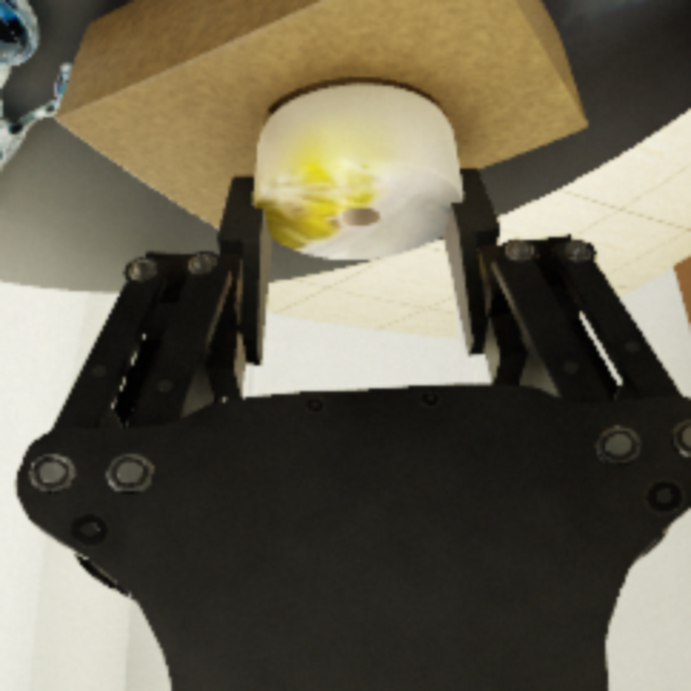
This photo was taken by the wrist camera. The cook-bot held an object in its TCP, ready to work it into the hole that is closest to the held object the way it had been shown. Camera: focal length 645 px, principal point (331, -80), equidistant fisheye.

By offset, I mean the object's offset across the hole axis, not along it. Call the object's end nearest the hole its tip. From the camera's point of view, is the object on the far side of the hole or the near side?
The near side
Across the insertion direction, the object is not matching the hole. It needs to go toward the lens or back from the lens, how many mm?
Back from the lens, 3 mm.
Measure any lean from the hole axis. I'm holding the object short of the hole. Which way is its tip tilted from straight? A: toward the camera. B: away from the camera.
B
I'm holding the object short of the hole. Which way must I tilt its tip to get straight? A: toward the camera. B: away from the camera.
A
